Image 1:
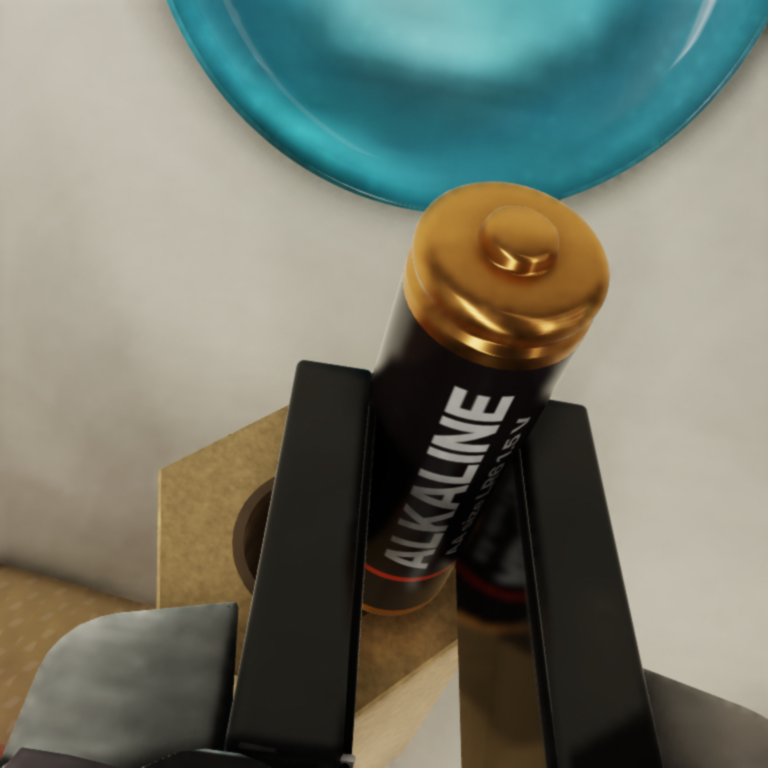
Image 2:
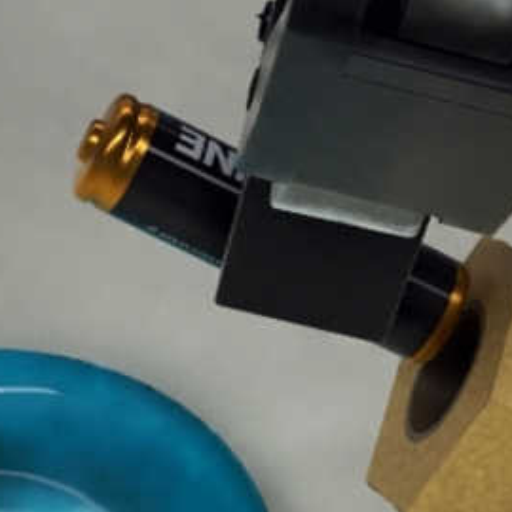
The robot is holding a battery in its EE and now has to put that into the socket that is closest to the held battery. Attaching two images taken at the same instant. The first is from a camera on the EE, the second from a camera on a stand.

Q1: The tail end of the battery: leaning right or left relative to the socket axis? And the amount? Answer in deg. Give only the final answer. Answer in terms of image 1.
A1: right, 1 deg

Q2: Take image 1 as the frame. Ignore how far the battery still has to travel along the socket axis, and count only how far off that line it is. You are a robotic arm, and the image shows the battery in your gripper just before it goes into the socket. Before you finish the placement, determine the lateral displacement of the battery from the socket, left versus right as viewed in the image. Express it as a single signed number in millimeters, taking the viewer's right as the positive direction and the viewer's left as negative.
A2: +7.4 mm

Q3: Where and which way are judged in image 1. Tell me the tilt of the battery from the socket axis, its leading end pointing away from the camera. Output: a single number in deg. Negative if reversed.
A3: 0

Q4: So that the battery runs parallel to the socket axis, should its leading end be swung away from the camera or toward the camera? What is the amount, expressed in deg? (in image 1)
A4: 0 deg
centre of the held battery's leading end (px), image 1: (385, 557)
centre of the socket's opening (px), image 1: (320, 541)
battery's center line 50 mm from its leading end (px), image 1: (521, 232)
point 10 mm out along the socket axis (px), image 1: (331, 497)
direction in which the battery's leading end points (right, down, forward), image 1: [-0.18, 0.59, 0.79]
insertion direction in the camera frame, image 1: [-0.17, 0.60, 0.79]
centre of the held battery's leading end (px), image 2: (444, 316)
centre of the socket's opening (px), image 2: (444, 370)
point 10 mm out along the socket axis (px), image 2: (374, 338)
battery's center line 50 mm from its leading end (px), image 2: (86, 138)
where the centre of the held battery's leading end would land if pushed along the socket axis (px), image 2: (456, 322)
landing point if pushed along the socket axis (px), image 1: (382, 564)

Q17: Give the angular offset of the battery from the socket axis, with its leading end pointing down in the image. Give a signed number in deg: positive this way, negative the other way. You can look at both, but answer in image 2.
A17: 1
